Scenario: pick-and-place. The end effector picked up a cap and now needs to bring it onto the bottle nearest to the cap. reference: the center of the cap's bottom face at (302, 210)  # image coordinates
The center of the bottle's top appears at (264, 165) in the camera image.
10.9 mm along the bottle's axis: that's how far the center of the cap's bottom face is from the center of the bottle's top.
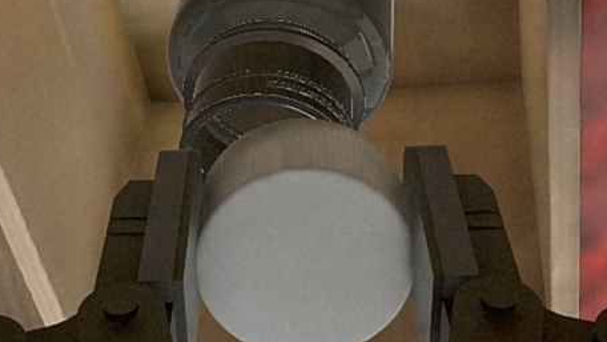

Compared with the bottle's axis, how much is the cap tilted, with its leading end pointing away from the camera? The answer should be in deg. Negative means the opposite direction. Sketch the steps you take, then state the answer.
If it were straight, the cap would be seen about 47° from end-on
It's seen about 30° from end-on
Its back end leans 47 - 30 = 17° towards the camera, so its leading end points away from the camera
Final answer: 17
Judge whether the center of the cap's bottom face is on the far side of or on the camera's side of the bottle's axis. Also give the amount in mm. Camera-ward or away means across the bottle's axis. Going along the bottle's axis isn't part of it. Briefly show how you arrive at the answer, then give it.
Leading end at (302, 210), bottle at (264, 165)
Gap along the axis ≈ 10.9 mm
Pushed straight on, it lands at (306, 167)
Its miss has a component of 2.6 px towards the camera
Scale that way ≈ 3.82 px/mm
Offset = 2.6 / 3.82 = 0.7 mm
Final answer: Camera's side, 0.7 mm
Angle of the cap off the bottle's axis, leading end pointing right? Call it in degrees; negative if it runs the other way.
-4
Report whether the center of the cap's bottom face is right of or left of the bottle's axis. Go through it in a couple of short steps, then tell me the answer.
Leading end at (302, 210), bottle at (264, 165)
Gap along the axis ≈ 10.9 mm
Pushed straight on, it lands at (306, 167)
Its miss has a component of 42.2 px right
Scale that way ≈ 5.39 px/mm
Offset = 42.2 / 5.39 = 7.8 mm
Final answer: Right
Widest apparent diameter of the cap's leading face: 206 px
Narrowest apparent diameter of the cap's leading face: 180 px
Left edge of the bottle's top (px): (176, 154)
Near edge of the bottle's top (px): (271, 99)
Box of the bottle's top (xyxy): [176, 99, 352, 225]
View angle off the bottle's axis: 45°
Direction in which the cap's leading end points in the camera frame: [-0.01, -0.37, 0.93]
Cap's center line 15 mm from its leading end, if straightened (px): (295, 276)
